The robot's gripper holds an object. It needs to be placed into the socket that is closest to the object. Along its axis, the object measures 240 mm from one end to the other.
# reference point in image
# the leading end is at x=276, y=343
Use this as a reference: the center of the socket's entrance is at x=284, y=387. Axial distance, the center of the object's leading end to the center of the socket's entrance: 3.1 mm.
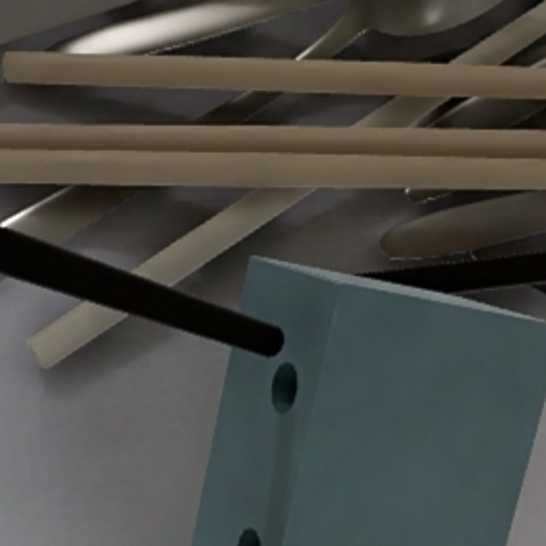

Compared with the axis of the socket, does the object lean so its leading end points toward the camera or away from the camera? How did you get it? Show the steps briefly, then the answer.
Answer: If it were straight, the object would be seen about 61° from end-on
It's seen about 52° from end-on
Its back end leans 61 - 52 = 9° toward the camera, so its leading end points away from the camera
=> away
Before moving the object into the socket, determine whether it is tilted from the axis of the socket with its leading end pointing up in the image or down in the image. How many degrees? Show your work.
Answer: Leading end at x=276, y=343
30 mm back along its center line: x=83, y=277
If it were straight, that would be at x=61, y=309
The difference has a component of 33.4 px up in the image
At about 8.49 px/mm, that's 33.4 / 8.49 = 3.9 mm
Its back end leans asin(3.9 / 30) = 7° that way, so its leading end points down in the image
=> down, 7°
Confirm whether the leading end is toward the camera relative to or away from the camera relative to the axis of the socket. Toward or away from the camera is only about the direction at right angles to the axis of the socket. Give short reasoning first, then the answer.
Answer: Leading end at x=276, y=343, socket at x=284, y=387
Gap along the axis ≈ 3.1 mm
Pushed straight in, it lands at x=296, y=346
Its miss has a component of 6.1 px toward the camera
Scale that way ≈ 3.64 px/mm
Offset = 6.1 / 3.64 = 1.7 mm
=> toward
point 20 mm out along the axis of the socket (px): x=150, y=370
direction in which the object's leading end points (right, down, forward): [0.73, 0.18, 0.66]
